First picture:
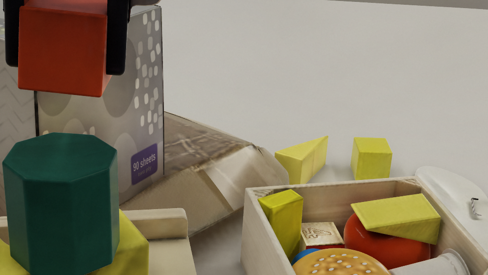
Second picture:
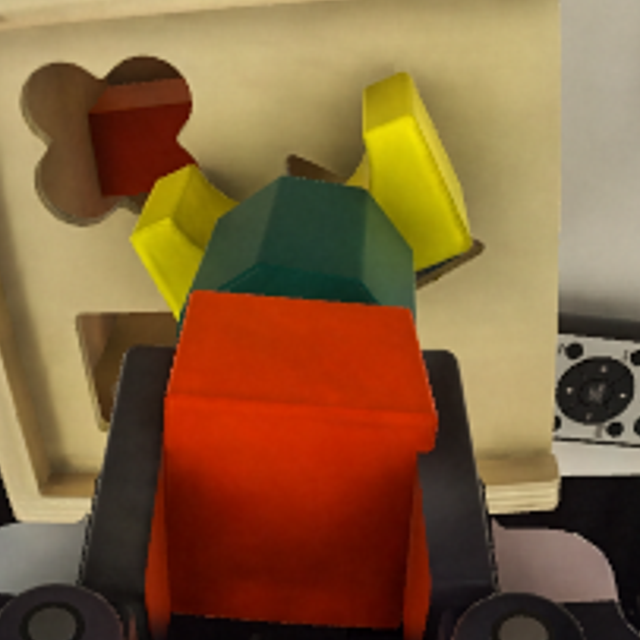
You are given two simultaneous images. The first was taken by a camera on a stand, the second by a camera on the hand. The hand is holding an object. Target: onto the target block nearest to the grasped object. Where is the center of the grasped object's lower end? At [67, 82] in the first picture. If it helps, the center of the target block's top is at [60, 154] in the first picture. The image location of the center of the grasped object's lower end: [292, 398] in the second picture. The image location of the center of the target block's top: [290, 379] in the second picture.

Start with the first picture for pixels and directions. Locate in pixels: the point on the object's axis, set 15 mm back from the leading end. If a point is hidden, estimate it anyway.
[69, 41]

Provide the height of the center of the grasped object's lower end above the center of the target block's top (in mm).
22.7 mm

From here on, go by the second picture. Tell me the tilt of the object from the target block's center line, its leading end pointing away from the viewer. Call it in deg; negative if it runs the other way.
6

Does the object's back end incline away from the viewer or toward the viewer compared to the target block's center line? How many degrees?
Toward, 6 degrees

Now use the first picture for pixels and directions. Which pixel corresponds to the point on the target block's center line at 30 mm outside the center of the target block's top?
[57, 75]

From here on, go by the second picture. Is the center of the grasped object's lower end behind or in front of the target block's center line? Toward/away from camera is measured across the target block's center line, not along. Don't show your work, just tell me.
In front

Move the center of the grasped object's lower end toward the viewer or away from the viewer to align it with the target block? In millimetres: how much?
Away, 12.3 mm

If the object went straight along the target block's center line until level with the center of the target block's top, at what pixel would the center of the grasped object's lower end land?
[302, 313]

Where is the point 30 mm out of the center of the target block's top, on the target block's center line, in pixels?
[274, 502]

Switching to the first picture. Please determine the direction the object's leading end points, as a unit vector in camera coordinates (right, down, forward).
[-0.12, 0.94, 0.33]

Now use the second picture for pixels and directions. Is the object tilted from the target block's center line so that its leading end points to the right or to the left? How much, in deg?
Left, 3 degrees

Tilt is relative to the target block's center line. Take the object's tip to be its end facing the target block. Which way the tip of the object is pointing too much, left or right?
It points too much to the left.

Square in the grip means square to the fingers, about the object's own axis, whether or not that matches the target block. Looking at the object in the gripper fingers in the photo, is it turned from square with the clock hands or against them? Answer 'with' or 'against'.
with

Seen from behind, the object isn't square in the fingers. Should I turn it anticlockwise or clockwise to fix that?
anticlockwise

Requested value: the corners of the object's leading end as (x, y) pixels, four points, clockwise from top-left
[190, 286], [413, 304], [384, 497], [180, 482]

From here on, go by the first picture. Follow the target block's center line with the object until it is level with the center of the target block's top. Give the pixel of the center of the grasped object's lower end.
[69, 139]

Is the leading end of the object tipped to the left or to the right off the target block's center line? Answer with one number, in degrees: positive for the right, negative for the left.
-5

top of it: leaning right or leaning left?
right
